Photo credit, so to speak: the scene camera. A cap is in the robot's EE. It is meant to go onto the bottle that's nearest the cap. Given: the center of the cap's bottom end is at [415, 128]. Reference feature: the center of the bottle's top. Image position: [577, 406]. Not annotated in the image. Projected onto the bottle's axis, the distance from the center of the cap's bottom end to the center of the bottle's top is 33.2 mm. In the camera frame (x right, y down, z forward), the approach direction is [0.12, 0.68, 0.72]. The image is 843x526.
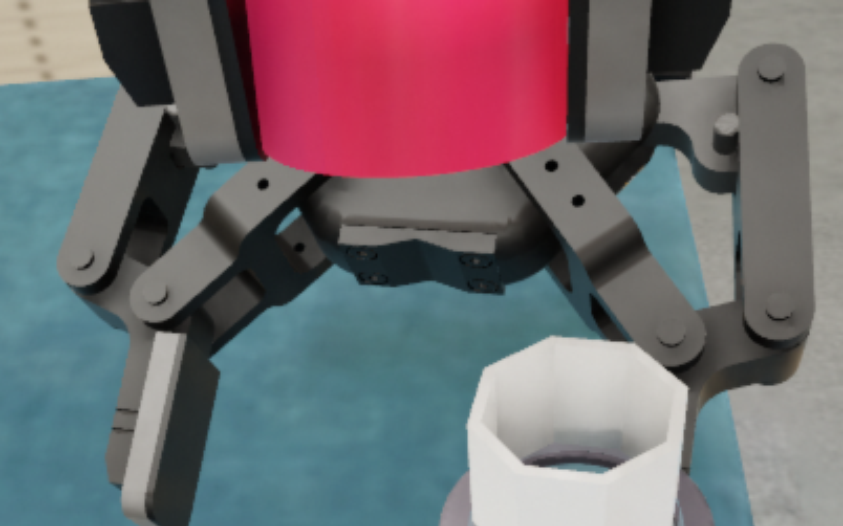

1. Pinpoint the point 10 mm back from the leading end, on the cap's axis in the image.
[409, 20]

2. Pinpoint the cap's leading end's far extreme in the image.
[421, 88]

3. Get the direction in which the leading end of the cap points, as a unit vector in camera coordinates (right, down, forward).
[0.09, 0.85, 0.51]

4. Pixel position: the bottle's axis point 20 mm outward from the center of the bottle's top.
[581, 258]

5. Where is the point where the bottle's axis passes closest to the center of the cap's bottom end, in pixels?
[584, 141]

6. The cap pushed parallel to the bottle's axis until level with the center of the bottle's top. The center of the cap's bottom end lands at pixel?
[435, 386]

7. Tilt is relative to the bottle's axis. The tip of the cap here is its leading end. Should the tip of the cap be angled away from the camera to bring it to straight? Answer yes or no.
yes

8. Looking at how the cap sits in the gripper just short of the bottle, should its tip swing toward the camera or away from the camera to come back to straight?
Its tip should swing 15° away from the camera.

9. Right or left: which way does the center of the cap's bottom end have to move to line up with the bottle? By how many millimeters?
Right, 15.7 mm

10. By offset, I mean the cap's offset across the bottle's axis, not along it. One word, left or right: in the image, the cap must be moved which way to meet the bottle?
right

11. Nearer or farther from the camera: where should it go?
nearer
